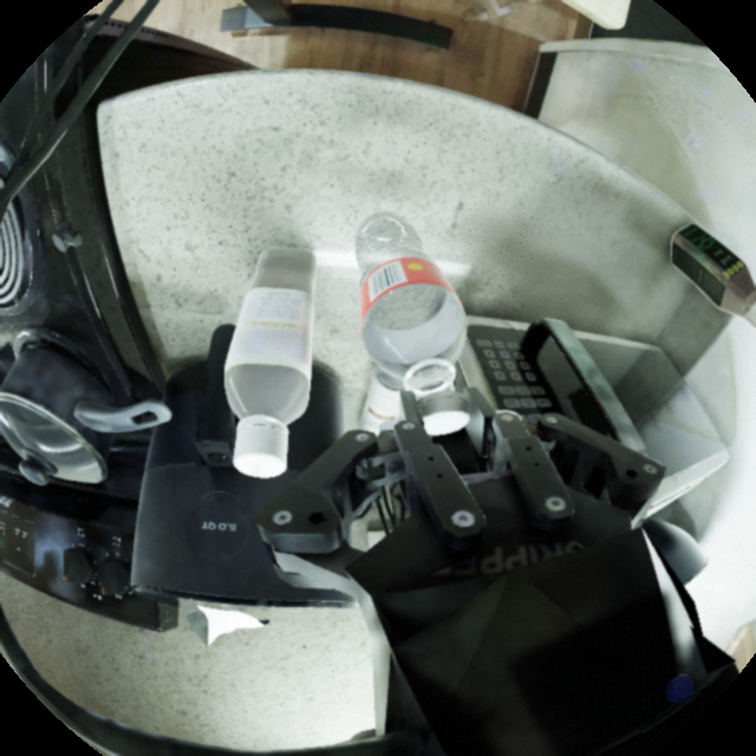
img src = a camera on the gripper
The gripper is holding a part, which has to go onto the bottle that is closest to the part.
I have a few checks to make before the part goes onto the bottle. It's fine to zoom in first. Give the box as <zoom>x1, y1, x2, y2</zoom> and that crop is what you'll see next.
<zoom>370, 350, 490, 470</zoom>
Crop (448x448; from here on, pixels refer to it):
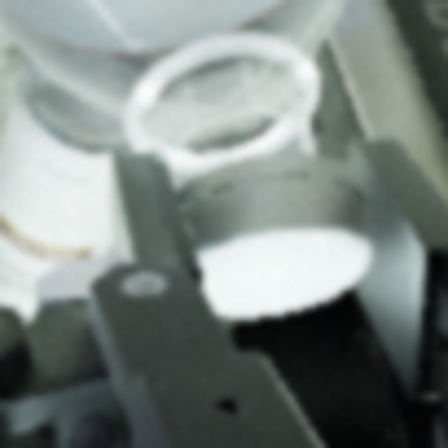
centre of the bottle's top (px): [239, 162]
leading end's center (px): [261, 204]
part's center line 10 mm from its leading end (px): [273, 268]
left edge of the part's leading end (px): [162, 224]
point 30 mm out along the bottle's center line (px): [292, 349]
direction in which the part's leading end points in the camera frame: [-0.06, -0.83, 0.55]
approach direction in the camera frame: [-0.12, -0.74, 0.66]
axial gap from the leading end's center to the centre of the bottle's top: 4.7 mm
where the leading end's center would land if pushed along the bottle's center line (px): [253, 177]

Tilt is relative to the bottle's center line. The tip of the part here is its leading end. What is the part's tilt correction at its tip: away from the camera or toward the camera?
The tip needs 6° away from the camera.

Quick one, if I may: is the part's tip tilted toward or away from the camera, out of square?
Toward

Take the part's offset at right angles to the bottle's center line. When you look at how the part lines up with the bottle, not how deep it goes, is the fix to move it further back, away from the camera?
No

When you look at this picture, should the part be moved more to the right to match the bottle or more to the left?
left

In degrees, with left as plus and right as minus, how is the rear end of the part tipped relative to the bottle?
+6°

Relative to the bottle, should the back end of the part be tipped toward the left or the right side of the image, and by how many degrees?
Toward the right side, 6 degrees
